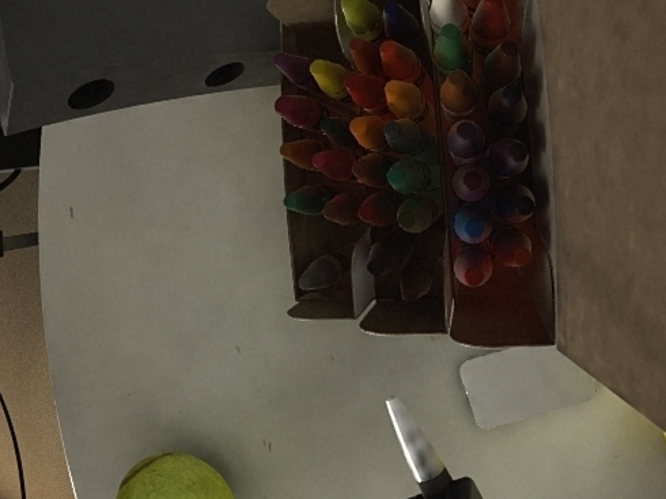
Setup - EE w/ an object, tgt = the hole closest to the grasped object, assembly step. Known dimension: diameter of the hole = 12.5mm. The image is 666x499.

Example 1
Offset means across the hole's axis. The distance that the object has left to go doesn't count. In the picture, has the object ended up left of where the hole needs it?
No

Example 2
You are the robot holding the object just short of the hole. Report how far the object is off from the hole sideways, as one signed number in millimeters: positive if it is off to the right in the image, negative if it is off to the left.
+3.1 mm

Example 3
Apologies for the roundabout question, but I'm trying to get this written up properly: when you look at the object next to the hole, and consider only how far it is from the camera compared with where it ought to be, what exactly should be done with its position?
Move it farther from the camera
